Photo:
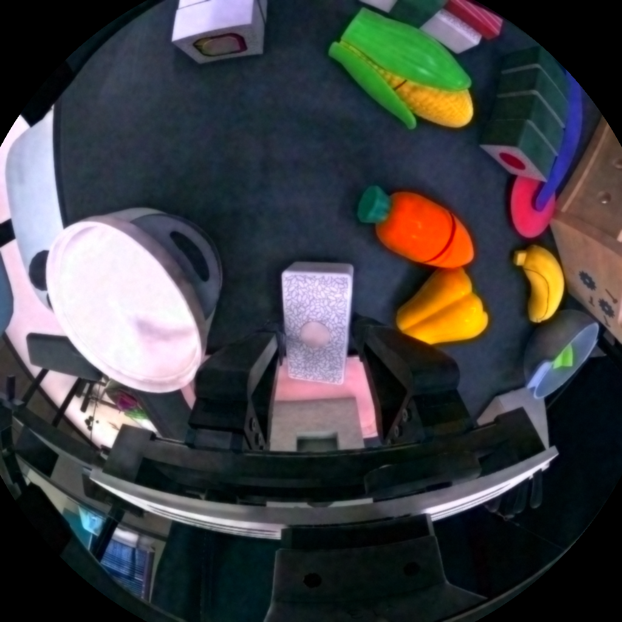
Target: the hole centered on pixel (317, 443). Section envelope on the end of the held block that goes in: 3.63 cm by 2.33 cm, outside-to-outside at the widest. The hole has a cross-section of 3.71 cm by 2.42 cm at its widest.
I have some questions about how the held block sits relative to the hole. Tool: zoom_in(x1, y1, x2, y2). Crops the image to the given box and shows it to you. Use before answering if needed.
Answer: zoom_in(200, 230, 470, 500)
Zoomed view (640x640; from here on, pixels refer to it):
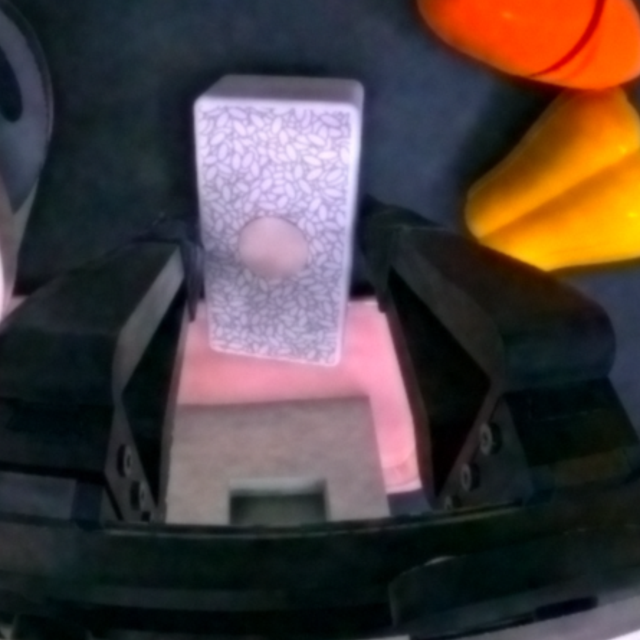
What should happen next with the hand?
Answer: Swing the held block's rear end 10° closer to the camera, pivoting on its leading end. Twist it 13° counterclockwise, as seen from its rear end. Move the held block 19 mm closer to the camera. Then guide it straight in.
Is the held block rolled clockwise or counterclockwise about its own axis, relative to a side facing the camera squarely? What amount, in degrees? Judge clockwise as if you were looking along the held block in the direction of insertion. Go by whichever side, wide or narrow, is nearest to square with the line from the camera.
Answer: 10° clockwise
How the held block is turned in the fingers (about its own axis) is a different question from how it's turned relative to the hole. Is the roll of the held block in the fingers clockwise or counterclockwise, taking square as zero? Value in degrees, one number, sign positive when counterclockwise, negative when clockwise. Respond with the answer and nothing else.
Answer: -13
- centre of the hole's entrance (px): (278, 506)
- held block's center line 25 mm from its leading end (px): (281, 260)
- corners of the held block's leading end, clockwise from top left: (231, 304), (346, 317), (338, 369), (210, 353)
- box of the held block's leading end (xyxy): [210, 304, 346, 369]
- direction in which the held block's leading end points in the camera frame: [0.02, 0.91, 0.42]
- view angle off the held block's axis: 51°
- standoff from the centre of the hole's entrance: 76 mm
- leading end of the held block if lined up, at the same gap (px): (281, 388)
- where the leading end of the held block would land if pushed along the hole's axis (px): (278, 462)
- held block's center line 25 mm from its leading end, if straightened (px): (281, 270)
